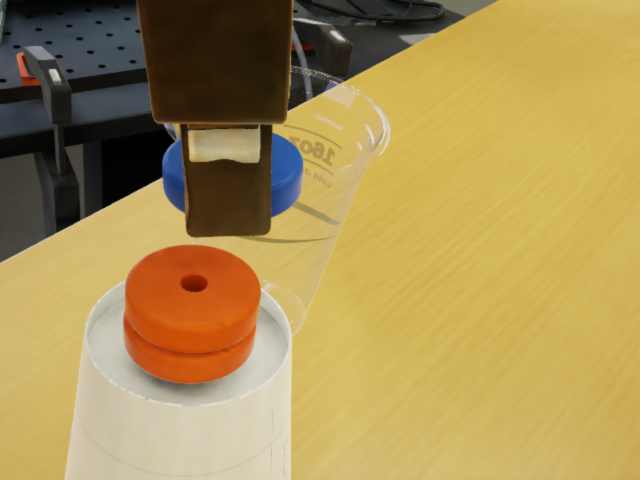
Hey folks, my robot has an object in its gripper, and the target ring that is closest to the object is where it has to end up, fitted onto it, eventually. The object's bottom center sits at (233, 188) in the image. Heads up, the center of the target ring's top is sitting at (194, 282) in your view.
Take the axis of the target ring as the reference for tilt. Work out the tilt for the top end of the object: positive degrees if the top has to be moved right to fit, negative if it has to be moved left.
+5°
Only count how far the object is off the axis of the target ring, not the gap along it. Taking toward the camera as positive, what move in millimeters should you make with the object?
10.7 mm
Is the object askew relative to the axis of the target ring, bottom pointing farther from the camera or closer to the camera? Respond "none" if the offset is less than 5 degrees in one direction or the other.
none
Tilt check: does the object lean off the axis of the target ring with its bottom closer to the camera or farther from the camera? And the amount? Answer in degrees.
1 degree closer
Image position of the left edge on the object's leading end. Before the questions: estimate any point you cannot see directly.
(164, 187)
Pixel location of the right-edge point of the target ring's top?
(261, 287)
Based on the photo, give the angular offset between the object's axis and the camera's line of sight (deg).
58
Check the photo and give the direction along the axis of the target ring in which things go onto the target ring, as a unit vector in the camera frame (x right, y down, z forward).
[-0.13, 0.80, 0.59]
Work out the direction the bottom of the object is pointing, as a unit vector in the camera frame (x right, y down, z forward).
[-0.05, 0.82, 0.58]
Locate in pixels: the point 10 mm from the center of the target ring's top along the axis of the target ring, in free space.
(196, 253)
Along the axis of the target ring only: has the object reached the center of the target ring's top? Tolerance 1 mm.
No
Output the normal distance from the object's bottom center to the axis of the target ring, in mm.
13.8
